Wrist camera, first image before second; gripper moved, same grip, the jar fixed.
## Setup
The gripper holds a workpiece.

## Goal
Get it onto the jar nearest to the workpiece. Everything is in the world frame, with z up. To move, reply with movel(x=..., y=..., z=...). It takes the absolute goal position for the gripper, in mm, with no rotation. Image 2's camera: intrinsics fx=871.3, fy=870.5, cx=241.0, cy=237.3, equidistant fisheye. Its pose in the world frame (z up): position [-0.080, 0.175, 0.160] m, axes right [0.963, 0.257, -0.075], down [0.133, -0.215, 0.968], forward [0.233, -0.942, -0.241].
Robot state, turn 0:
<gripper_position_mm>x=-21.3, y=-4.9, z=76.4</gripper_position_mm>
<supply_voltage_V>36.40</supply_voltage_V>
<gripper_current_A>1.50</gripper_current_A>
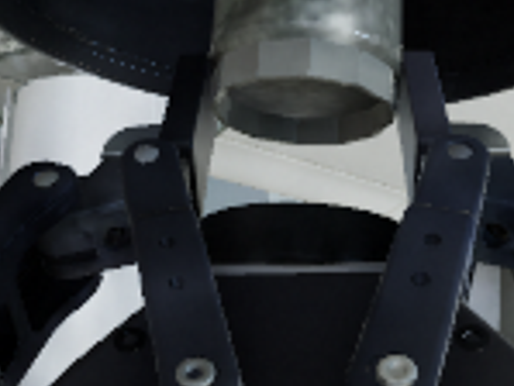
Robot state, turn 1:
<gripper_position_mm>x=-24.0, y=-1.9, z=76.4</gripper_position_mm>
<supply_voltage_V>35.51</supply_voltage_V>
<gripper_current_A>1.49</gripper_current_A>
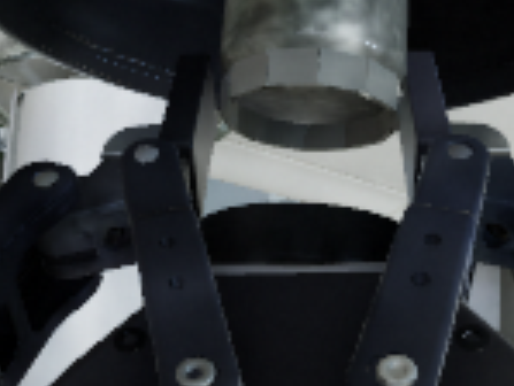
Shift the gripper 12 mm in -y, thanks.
movel(x=-24.0, y=-13.9, z=76.4)
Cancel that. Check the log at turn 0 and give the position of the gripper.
x=-21.3, y=-4.9, z=76.4
